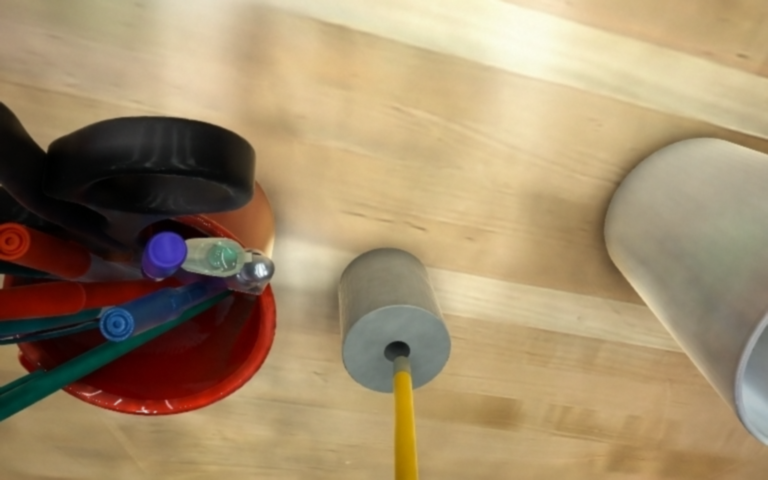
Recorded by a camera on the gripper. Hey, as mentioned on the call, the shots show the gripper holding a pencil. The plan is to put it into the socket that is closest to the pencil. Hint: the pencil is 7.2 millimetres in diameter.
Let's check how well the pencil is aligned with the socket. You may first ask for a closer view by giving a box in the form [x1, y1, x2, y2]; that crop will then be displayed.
[340, 310, 470, 440]
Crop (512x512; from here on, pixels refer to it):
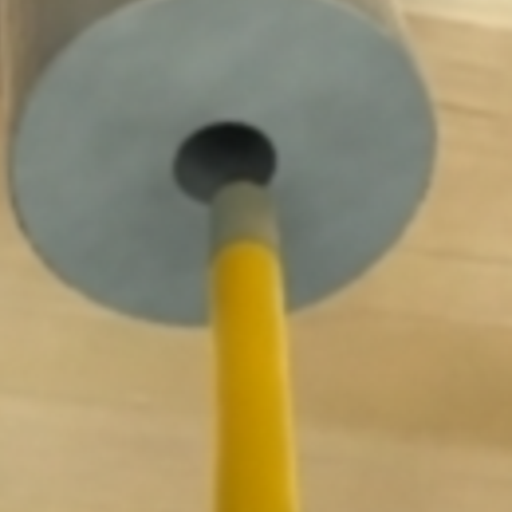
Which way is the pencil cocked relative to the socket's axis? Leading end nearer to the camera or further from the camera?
Further
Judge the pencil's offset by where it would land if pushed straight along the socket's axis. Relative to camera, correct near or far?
Far
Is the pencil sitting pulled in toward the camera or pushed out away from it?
Pulled in toward the camera, 3.7 mm.
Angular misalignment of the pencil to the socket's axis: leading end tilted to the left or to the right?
Right
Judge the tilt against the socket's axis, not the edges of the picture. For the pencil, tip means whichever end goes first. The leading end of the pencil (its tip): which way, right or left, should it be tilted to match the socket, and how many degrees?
Left, 4.5°
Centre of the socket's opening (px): (224, 164)
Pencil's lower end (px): (242, 202)
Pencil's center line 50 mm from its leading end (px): (253, 482)
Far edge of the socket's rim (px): (232, 204)
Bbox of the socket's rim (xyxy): [173, 122, 275, 205]
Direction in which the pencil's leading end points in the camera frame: [0.01, -0.27, 0.96]
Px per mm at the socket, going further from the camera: 7.0
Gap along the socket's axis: 11.5 mm
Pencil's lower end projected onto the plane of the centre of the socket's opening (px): (229, 137)
